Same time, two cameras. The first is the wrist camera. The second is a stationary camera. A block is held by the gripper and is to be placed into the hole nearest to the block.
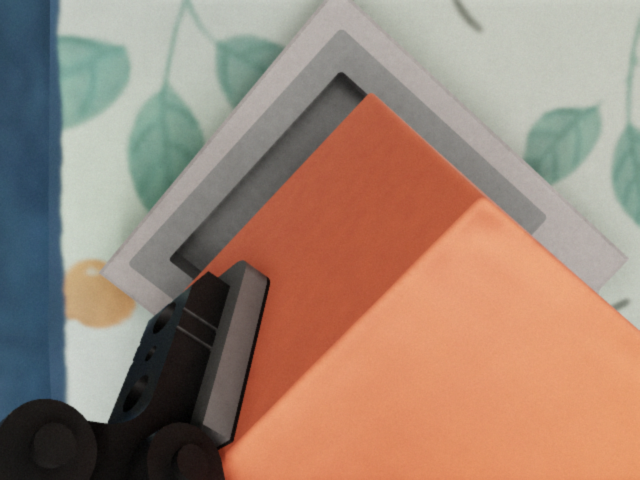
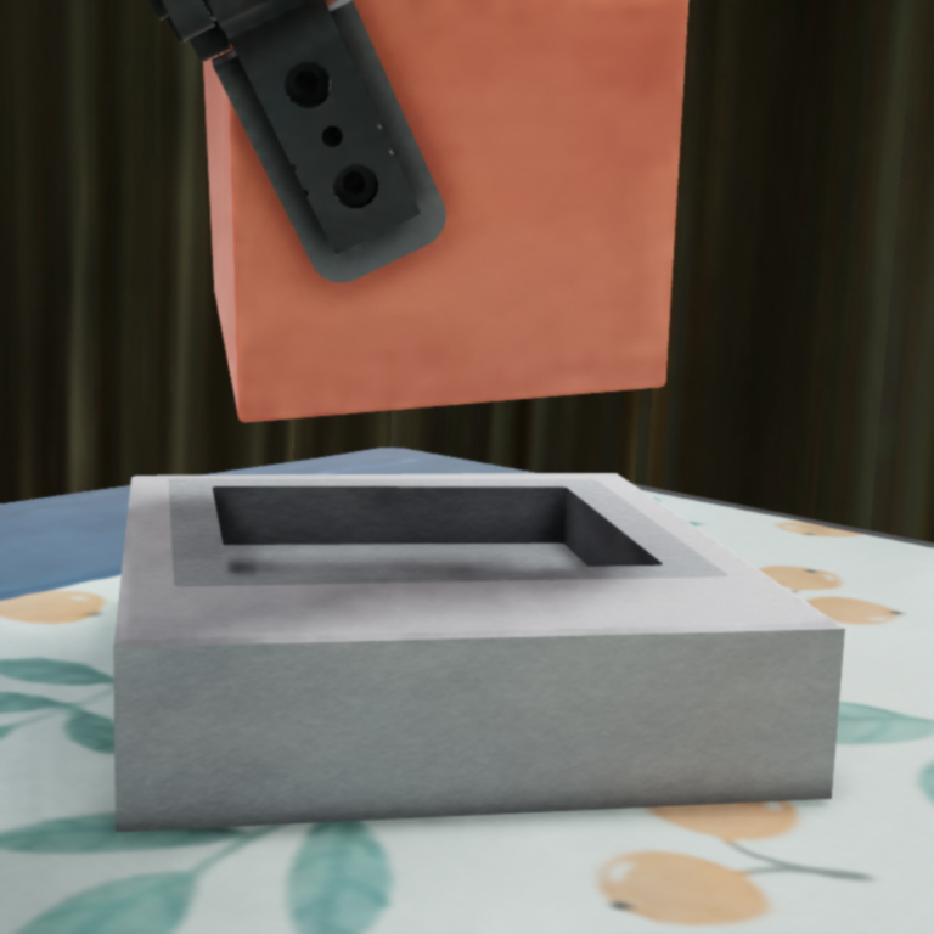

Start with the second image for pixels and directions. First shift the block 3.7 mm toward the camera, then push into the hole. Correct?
Not yet. That move goes the wrong way. Tilt the block's tail end 3 deg right and 14 deg away from the camera, pivoting on its leading end. Move the block 3.7 mm away from the camera. Then push it straight in.
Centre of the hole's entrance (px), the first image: (339, 240)
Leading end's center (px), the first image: (360, 281)
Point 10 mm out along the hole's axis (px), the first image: (342, 247)
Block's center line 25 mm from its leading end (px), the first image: (386, 335)
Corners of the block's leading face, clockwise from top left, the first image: (361, 82), (546, 251), (360, 436), (161, 313)
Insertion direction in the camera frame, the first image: [-0.05, -0.21, 0.98]
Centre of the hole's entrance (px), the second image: (417, 522)
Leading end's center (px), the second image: (421, 337)
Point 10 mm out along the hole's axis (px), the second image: (419, 470)
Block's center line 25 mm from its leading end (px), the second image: (418, 203)
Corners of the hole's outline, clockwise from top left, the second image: (212, 486), (563, 484), (664, 565), (224, 572)
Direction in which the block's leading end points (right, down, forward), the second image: [0.01, 0.91, 0.42]
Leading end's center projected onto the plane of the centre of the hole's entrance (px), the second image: (416, 526)
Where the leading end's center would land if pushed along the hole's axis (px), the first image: (347, 249)

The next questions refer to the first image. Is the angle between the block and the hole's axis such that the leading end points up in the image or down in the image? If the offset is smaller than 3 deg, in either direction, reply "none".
Up

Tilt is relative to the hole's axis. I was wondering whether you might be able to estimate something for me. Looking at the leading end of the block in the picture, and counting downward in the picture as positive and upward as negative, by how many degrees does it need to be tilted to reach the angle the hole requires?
+13°
